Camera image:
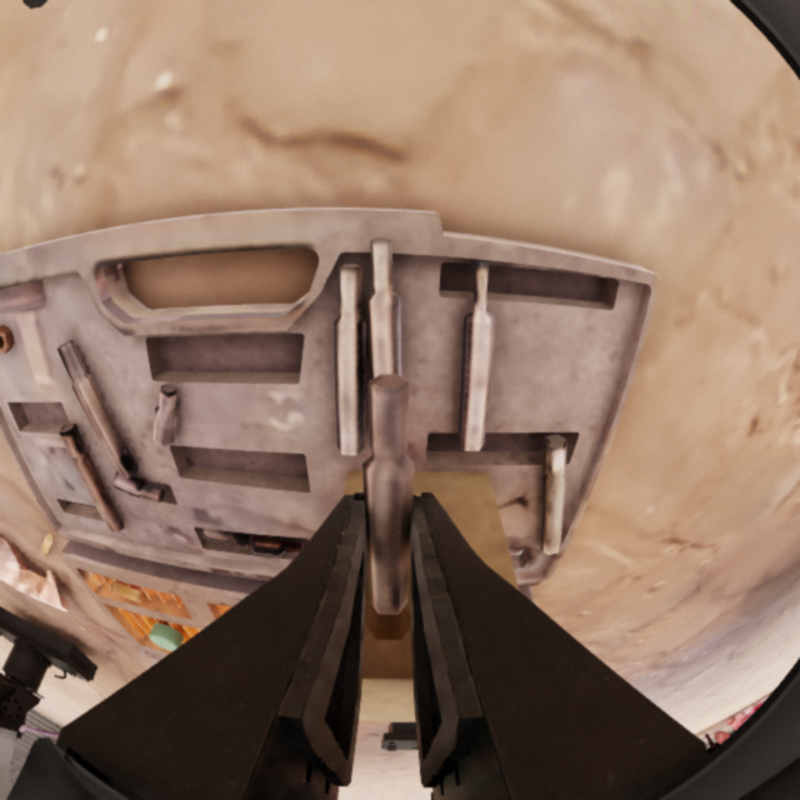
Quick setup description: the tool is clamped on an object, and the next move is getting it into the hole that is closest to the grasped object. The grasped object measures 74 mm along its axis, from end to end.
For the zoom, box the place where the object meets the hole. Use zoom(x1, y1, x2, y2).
zoom(290, 510, 470, 690)
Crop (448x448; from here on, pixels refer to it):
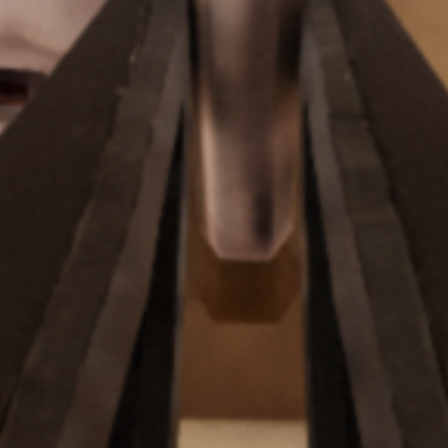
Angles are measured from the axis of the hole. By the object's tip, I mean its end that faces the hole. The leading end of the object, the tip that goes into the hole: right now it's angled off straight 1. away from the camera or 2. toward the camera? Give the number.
2
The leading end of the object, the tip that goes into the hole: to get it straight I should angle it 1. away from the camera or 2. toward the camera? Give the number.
1
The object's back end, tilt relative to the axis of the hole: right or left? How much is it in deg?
0°
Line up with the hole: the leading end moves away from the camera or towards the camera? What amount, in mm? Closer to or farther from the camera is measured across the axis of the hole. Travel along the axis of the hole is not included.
towards, 3 mm
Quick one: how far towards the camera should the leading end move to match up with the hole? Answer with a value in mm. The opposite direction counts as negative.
+3
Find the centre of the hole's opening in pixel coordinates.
[246, 275]
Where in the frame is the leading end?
[245, 230]
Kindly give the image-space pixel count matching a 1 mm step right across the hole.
8.1
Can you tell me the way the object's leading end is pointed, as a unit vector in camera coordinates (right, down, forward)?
[-0.02, 0.88, 0.48]
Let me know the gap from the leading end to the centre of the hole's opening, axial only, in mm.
6 mm
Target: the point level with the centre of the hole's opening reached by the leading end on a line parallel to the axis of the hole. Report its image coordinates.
[245, 252]
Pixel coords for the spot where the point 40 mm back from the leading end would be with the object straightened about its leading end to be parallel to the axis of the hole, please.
[246, 12]
